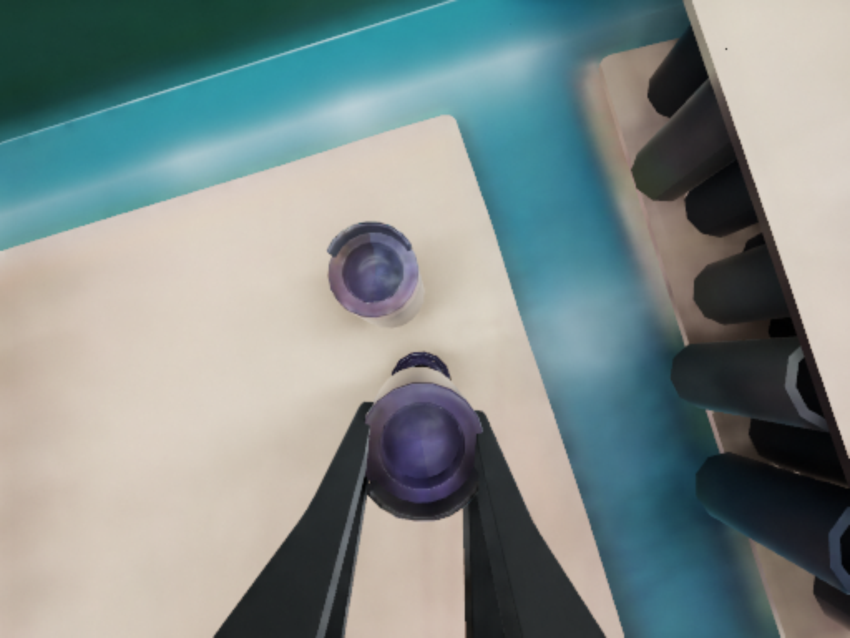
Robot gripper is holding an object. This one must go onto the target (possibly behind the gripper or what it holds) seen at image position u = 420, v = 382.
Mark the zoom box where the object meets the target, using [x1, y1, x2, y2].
[320, 330, 490, 500]
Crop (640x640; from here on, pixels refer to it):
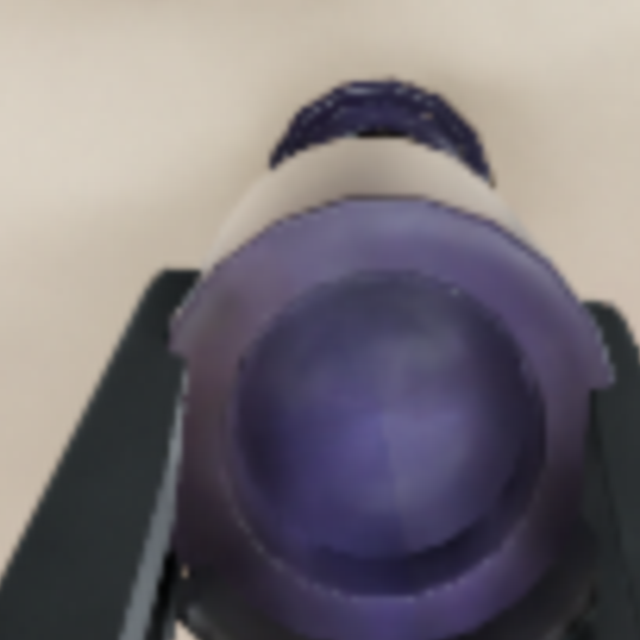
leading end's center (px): (370, 301)
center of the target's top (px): (376, 196)
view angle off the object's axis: 11°
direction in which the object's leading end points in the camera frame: [-0.04, 0.03, 1.00]

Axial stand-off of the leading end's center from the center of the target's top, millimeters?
Unclear from nearly end-on: roughly 12 to 29 mm. A look from the side would settle it.
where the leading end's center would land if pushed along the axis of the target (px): (381, 277)
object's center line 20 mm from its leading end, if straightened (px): (355, 333)

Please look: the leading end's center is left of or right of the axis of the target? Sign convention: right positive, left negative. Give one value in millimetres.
0

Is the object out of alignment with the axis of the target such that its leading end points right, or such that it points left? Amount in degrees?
5° left

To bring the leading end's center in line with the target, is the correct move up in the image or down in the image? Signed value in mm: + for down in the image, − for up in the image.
-8

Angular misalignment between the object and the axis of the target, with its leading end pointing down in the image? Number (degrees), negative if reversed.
-4

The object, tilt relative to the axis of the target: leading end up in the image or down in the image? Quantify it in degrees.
4° up
